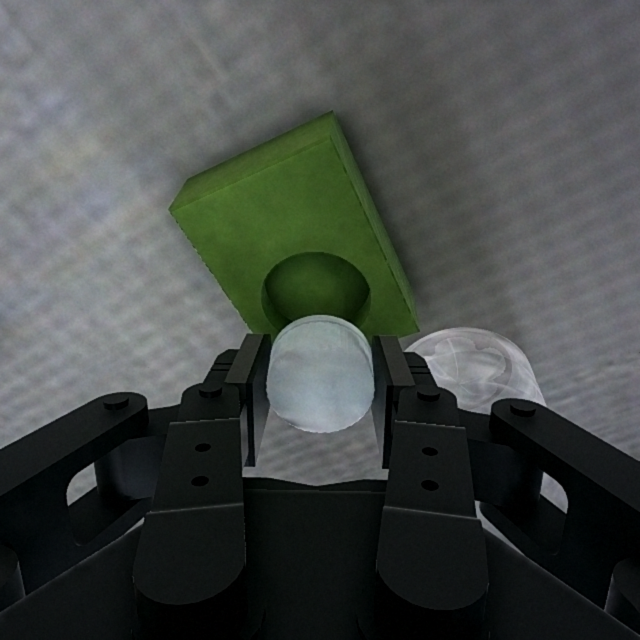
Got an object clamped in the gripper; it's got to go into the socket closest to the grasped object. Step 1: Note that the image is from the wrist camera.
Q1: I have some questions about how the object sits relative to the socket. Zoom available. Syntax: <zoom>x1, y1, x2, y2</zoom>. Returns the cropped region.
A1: <zoom>160, 190, 390, 420</zoom>
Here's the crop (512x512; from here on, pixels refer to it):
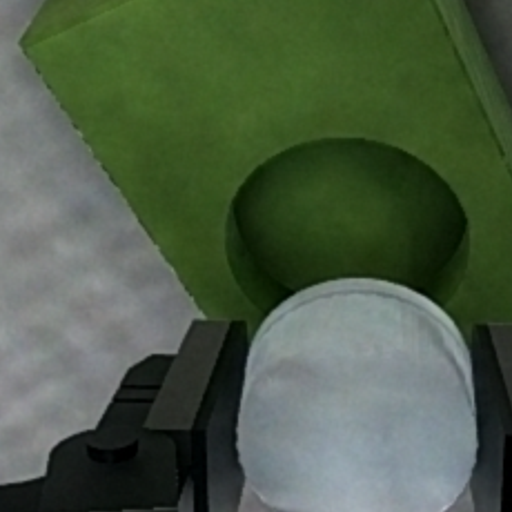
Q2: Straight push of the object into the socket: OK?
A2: Not yet. Tilt the object's back end 8 degrees further from the camera, pivoting on its leading end. Shift the object 3.2 mm to the left and 6.8 mm nearer to the camera. Then push it straight in.
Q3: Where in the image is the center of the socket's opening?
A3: (346,246)
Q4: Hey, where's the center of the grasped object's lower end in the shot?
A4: (358,379)
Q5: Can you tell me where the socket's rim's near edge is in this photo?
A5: (354,137)
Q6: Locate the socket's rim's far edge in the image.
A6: (339,343)
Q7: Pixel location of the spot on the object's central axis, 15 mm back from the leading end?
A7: (355,444)
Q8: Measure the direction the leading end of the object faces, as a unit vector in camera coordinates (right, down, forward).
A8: [0.03, -0.48, 0.88]
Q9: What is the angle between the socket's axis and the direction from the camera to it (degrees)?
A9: 35 degrees
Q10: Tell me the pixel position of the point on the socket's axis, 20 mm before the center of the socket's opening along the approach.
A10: (338,333)
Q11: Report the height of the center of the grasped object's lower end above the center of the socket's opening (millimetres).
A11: 21.0 mm
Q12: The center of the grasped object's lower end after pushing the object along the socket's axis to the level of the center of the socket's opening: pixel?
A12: (365,286)
